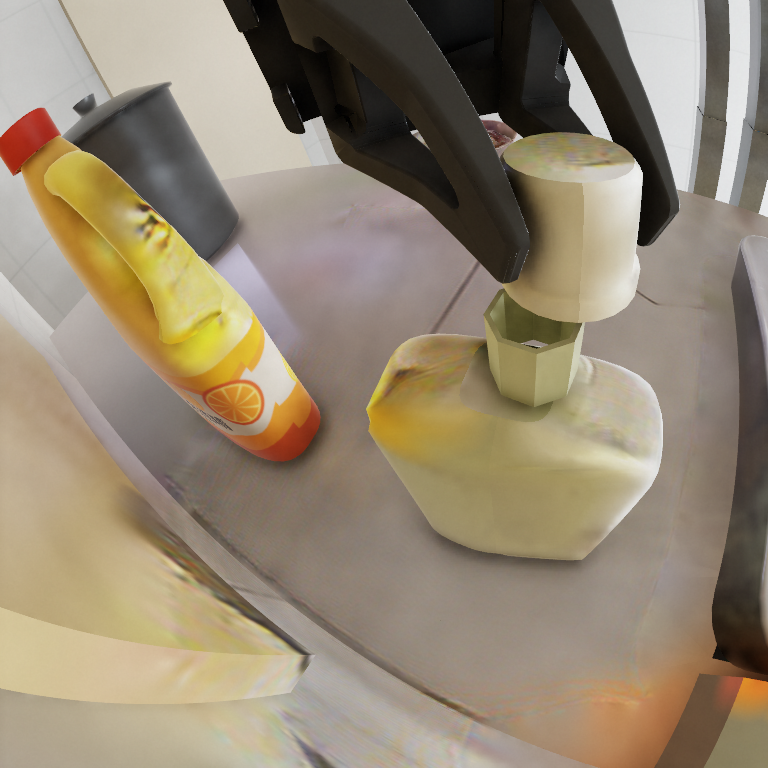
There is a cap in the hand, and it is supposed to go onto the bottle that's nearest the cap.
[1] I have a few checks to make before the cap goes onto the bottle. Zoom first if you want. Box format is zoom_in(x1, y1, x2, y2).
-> zoom_in(420, 80, 760, 420)
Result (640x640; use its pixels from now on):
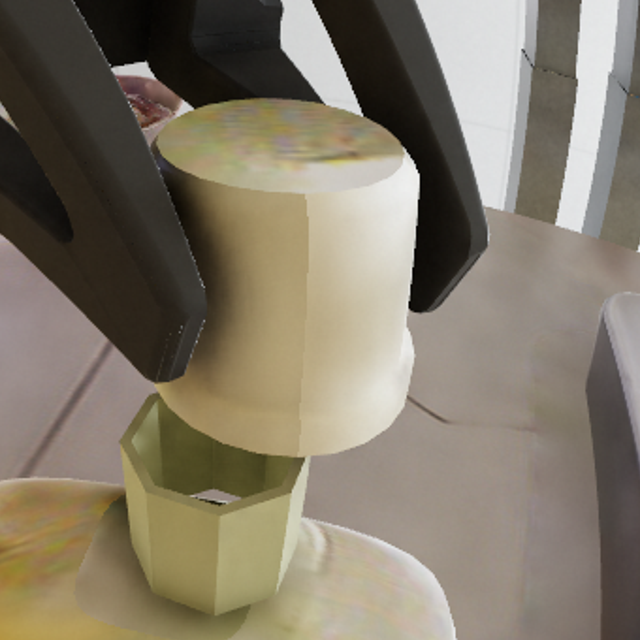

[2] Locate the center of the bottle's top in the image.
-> (216, 440)

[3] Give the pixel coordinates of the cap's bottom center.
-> (280, 360)

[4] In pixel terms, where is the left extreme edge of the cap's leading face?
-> (150, 354)

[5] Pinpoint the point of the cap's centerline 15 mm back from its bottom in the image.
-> (282, 244)

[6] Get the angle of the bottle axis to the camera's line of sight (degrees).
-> 45.6

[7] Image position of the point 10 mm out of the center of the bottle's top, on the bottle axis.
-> (215, 377)

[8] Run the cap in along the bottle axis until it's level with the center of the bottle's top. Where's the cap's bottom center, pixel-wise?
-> (274, 440)

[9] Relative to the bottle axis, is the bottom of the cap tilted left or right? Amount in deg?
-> 0.2 degrees right

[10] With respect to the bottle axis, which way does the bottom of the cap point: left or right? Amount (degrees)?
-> 0.2 degrees right
